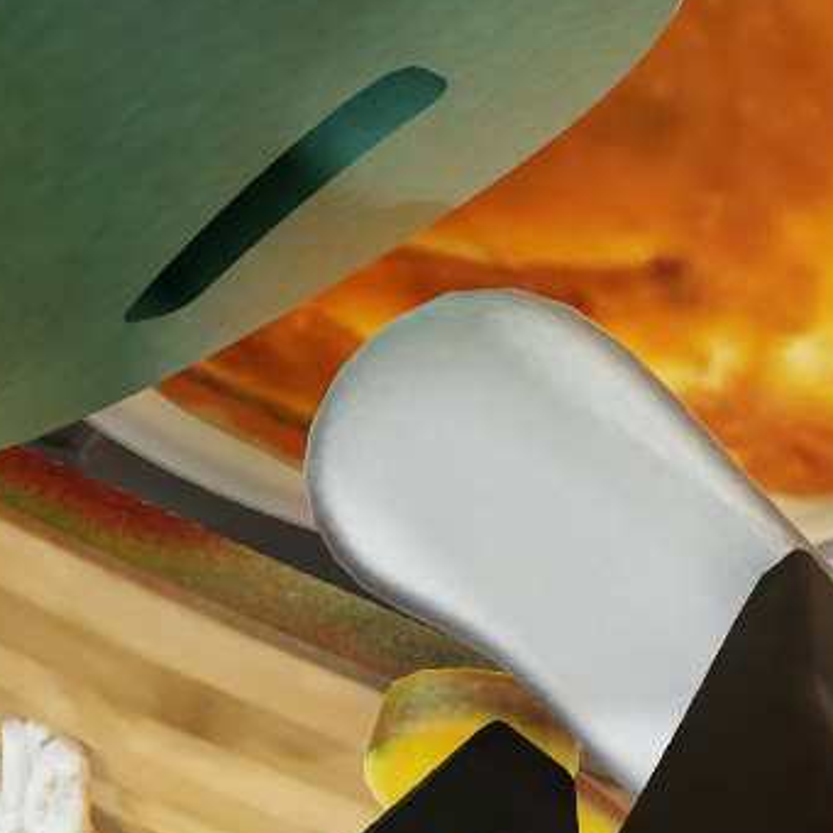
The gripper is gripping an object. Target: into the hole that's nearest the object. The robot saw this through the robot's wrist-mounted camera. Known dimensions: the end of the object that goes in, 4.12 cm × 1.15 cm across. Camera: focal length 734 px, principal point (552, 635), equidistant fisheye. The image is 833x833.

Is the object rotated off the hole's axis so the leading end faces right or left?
left
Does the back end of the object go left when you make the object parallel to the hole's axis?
yes
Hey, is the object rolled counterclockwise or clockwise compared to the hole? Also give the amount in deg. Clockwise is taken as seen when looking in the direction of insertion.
counterclockwise, 10°
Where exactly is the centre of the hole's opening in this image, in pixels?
(267, 202)
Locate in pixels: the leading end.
(360, 351)
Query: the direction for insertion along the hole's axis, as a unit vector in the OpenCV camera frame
[-0.48, -0.82, -0.32]
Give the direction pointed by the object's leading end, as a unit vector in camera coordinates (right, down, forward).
[-0.65, -0.68, -0.33]
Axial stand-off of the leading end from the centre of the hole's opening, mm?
18.8 mm
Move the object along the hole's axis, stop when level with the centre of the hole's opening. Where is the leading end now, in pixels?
(271, 198)
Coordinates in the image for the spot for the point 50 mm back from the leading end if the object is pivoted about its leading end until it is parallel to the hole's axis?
(600, 756)
